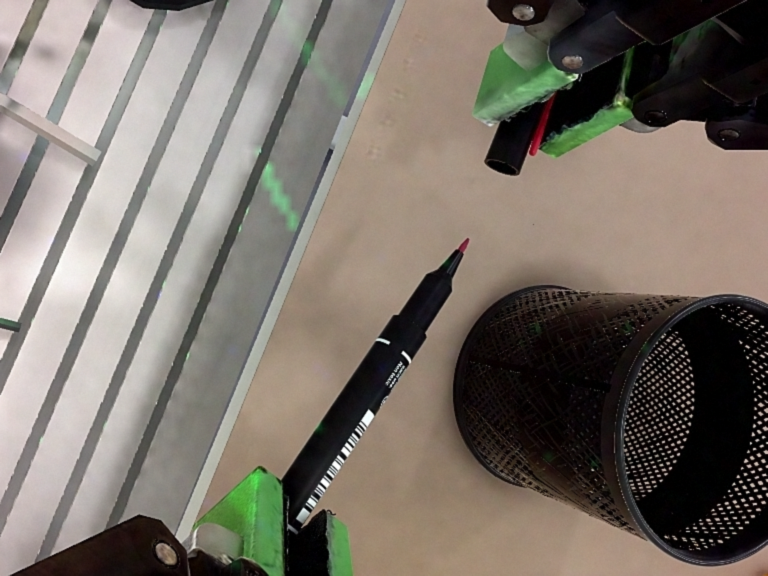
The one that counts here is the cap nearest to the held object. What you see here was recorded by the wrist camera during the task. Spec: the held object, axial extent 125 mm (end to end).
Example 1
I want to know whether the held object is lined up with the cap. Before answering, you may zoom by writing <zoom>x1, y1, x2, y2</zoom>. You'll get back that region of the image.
<zoom>360, 100, 590, 330</zoom>
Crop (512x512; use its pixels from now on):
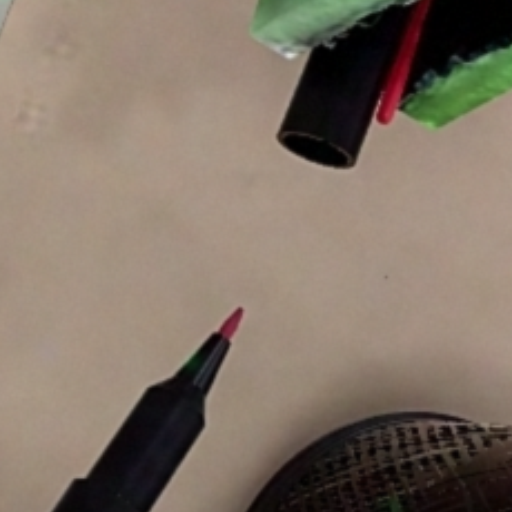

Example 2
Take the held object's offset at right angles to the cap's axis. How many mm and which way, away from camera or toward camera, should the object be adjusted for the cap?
5.6 mm away from the camera.

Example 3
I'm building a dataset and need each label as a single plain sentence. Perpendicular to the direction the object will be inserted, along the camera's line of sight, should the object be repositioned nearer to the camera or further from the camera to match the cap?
It should be repositioned further from the camera.

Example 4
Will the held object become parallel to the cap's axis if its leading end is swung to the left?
yes

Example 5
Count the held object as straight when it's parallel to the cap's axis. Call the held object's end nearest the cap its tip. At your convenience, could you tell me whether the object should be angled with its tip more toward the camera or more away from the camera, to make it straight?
Toward

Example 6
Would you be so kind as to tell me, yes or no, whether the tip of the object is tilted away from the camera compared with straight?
Yes

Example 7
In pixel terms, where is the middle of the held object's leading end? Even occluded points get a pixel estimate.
[242, 308]

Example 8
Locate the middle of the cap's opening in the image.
[315, 150]

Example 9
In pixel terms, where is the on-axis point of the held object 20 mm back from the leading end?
[158, 433]

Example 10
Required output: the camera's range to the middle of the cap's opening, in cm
24.4 cm

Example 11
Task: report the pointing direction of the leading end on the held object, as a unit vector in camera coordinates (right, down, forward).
[0.54, -0.78, 0.32]

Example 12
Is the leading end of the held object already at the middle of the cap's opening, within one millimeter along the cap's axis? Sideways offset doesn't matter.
no

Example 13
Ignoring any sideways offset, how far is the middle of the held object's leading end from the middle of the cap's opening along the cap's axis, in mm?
24.0 mm

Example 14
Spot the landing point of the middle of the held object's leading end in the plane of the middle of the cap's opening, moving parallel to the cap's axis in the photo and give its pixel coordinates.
[310, 133]
